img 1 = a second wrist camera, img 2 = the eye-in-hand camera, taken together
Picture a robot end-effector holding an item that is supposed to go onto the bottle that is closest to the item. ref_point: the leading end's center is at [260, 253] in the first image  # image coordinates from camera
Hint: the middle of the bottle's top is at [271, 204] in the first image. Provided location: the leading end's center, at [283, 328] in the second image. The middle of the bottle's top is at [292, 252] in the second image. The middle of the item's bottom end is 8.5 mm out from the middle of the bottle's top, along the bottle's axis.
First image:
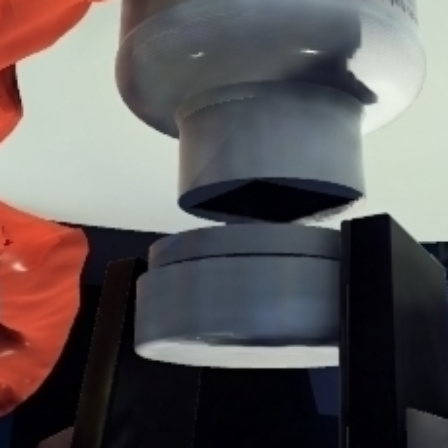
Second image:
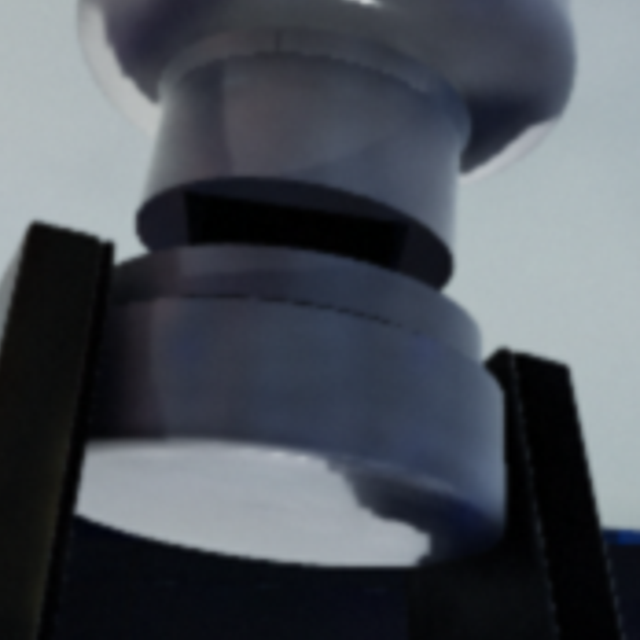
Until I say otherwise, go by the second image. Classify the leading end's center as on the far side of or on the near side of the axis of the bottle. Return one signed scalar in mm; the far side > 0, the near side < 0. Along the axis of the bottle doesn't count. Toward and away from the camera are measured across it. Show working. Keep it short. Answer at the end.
The second image: leading end at [283, 328], bottle at [292, 252]
The first image: leading end at [260, 253], bottle at [271, 204]
Let g be the gap along the axis, d the offset away from the second image's camera, and s the offset to the right in the second image
s ≈ 0.2 mm
In the second image it looks 6.8 mm out along the axis: 0.92 g + 0.38 d = 6.8
In the first image it looks -2.0 mm across the axis (right is positive): 0.79 d + 0.62 s = -2.0
Solving: g = 8.5 mm, d = -2.7 mm
So: -2.7
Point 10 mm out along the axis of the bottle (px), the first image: [272, 264]
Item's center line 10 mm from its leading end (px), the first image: [262, 317]
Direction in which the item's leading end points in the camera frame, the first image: [0.01, -0.89, 0.46]
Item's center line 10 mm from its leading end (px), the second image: [270, 443]
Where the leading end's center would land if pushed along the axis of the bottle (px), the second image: [296, 242]
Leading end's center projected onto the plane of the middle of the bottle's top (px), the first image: [259, 201]
